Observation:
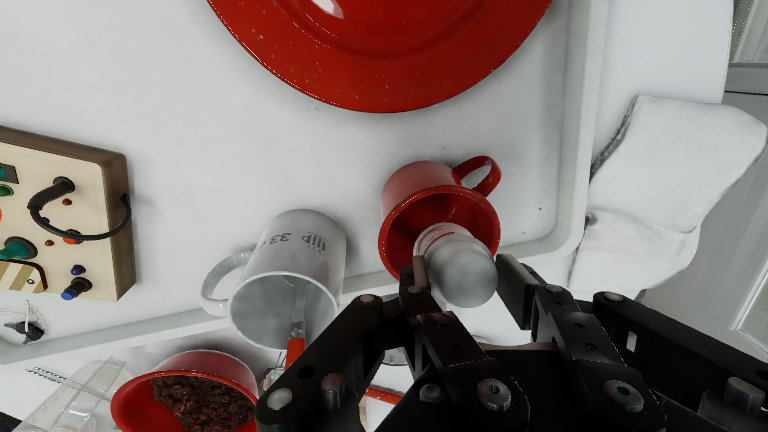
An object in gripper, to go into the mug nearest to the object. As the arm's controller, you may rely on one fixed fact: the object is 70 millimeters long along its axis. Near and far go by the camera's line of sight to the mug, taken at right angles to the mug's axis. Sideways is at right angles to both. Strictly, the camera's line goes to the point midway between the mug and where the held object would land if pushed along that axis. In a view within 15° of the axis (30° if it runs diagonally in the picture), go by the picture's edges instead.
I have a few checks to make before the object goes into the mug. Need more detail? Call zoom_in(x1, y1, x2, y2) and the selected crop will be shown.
zoom_in(280, 100, 540, 360)
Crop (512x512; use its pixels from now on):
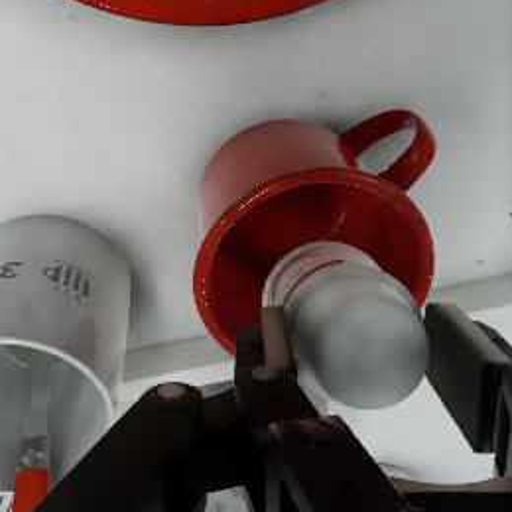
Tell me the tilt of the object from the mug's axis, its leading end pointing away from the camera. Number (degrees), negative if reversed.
+25
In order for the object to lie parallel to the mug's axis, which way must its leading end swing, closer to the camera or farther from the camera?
Closer
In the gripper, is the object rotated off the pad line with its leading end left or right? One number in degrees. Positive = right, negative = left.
0
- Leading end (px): [326, 304]
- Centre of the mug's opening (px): [315, 284]
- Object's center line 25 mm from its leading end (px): [338, 318]
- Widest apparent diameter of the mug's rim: 222 px
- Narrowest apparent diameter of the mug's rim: 181 px
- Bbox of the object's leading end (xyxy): [262, 241, 390, 367]
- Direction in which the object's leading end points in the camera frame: [0.05, -0.04, 1.00]
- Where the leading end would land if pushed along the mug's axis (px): [316, 283]
